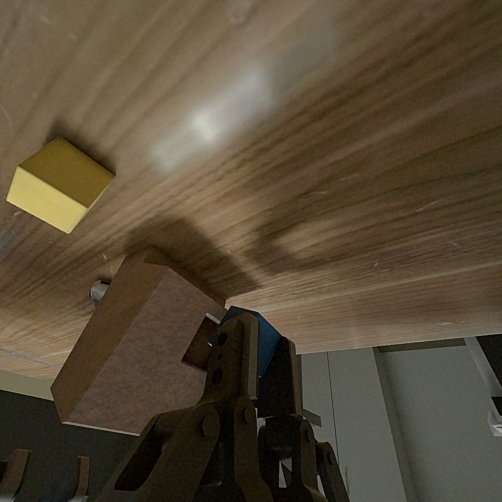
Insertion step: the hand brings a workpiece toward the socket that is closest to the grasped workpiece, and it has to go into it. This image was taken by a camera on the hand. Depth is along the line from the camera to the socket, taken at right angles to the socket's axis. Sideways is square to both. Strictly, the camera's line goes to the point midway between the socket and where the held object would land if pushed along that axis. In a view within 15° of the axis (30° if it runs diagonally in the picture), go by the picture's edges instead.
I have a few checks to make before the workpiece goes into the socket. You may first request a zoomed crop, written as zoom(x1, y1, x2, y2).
zoom(110, 240, 290, 420)
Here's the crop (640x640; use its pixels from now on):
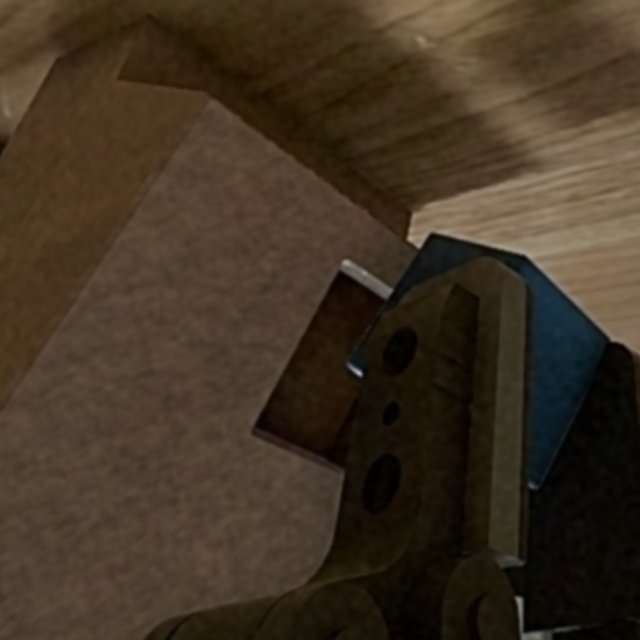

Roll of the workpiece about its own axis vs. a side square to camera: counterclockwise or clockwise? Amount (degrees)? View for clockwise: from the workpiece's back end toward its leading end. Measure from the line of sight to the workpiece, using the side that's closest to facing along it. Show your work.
Across its leading end, its midline runs from [394, 401] to [473, 270]
Square to the camera, that would run from [406, 408] to [462, 262]
So it's rolled about 14° clockwise
So: Clockwise, 14 degrees

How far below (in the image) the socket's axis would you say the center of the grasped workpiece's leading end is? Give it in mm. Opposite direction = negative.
-11.0

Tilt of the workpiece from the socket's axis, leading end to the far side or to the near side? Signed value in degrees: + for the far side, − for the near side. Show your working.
If it were straight, the workpiece would be seen about 45° from end-on
It's seen about 38° from end-on
Its back end leans 45 - 38 = 7° to the near side, so its leading end points to the far side
So: 7

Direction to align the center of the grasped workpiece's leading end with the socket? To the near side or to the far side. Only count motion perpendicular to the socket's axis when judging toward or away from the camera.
Near side

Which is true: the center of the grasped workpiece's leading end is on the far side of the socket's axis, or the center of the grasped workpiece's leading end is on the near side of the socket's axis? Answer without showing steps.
Far side

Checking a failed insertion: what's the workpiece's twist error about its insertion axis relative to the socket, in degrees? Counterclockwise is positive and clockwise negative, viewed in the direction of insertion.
-6°

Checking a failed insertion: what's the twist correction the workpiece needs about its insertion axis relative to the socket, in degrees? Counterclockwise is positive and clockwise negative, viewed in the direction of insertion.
6°
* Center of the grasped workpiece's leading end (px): [435, 333]
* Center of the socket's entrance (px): [359, 375]
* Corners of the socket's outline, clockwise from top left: [344, 257], [448, 327], [372, 488], [248, 434]
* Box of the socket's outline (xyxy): [248, 257, 448, 488]
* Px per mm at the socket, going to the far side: 4.4
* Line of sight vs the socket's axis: 42 degrees
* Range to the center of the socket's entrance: 15.7 cm
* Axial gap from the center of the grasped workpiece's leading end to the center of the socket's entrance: 7.4 mm
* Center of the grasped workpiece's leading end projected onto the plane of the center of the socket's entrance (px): [408, 322]
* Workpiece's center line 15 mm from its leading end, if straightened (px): [497, 358]
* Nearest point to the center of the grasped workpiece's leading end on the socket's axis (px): [386, 388]
